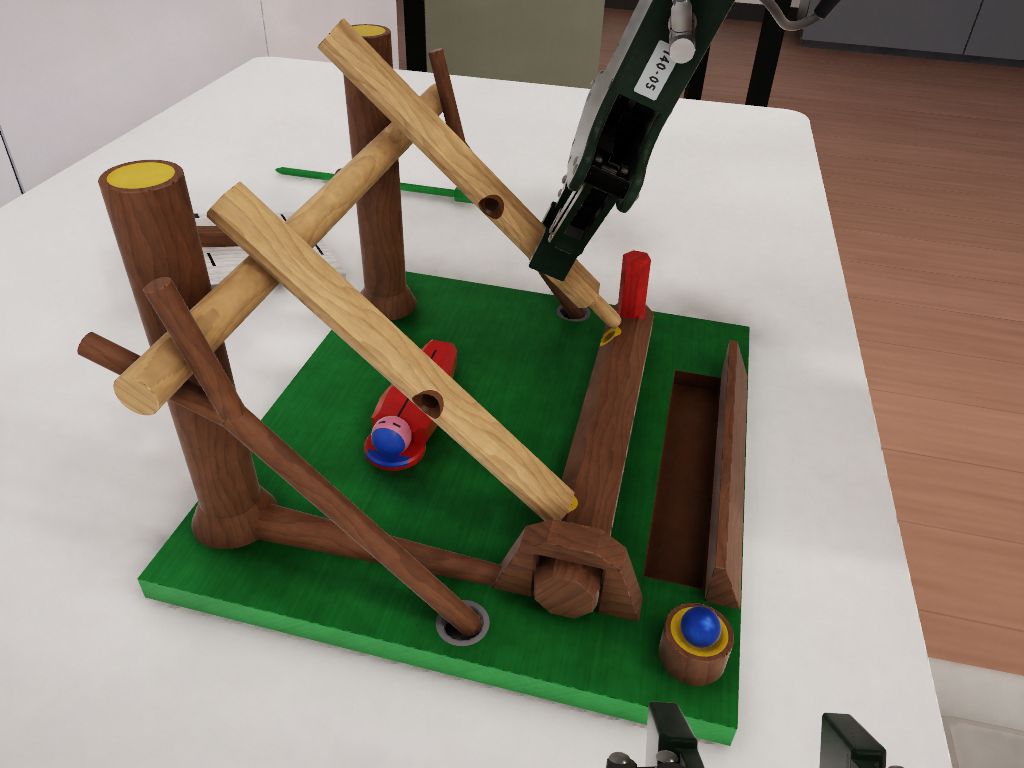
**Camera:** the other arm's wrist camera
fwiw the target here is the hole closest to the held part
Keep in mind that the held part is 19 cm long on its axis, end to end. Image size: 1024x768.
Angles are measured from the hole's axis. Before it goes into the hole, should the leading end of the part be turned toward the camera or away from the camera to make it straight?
toward

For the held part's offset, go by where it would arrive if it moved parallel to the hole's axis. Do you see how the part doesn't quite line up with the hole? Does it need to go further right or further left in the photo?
It needs to go further left.
